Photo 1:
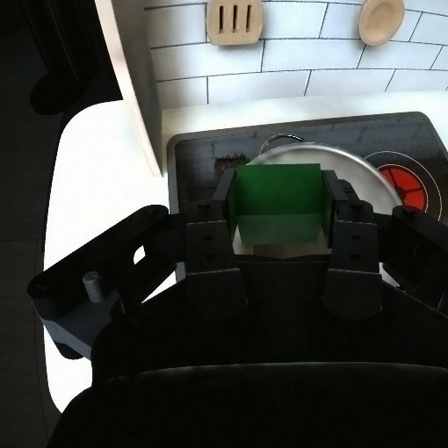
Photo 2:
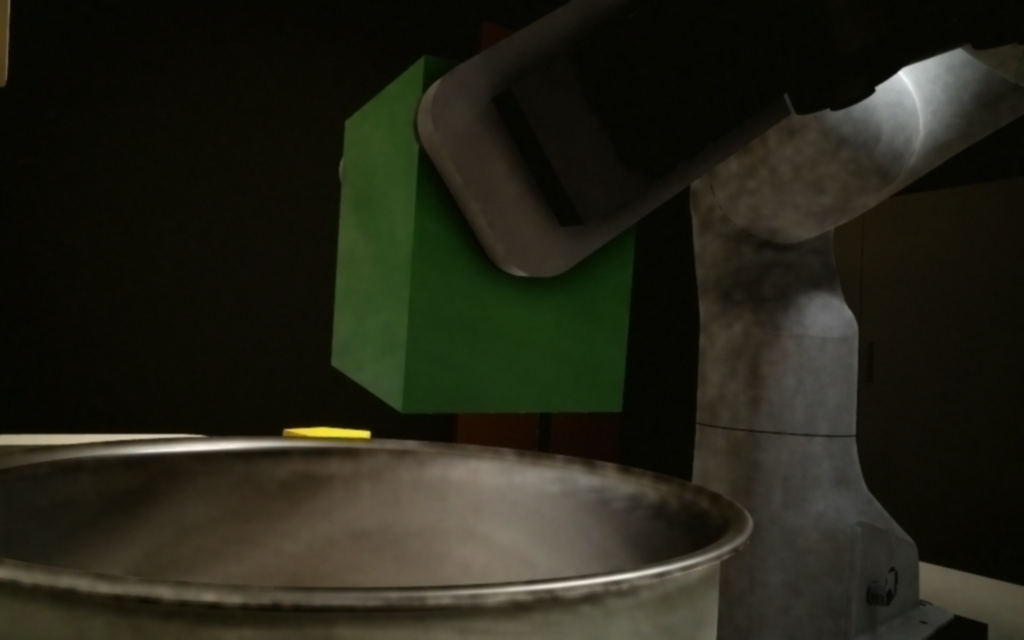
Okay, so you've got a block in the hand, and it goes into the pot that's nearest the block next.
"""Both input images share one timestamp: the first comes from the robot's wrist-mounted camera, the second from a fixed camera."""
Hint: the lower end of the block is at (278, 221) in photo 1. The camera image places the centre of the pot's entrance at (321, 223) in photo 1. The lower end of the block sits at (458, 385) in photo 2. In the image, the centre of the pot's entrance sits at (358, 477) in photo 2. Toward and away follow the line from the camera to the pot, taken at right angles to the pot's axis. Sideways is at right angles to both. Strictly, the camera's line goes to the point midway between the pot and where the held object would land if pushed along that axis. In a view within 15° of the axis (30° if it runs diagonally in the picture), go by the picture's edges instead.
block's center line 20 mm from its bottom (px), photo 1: (279, 204)
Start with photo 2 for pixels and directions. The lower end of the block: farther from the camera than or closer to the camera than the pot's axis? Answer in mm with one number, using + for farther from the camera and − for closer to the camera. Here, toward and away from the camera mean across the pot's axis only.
-25.5
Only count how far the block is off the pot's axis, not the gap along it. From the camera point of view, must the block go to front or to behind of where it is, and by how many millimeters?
To behind, 25.5 mm
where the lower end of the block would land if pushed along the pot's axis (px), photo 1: (275, 231)
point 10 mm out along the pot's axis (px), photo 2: (362, 415)
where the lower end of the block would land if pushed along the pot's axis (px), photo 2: (450, 511)
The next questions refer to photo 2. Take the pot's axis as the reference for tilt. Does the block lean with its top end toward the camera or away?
toward
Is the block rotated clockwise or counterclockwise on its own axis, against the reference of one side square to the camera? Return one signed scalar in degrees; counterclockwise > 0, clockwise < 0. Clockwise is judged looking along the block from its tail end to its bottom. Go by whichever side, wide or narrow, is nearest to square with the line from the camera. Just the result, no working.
20
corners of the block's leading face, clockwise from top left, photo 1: (243, 200), (312, 199), (316, 242), (242, 244)
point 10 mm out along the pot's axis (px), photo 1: (325, 217)
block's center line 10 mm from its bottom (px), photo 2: (463, 309)
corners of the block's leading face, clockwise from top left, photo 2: (330, 364), (493, 367), (622, 411), (401, 413)
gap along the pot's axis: 16.4 mm
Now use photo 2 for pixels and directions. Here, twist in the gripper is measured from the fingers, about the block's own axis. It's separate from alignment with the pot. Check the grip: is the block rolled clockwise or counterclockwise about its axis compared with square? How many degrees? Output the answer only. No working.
2° counterclockwise
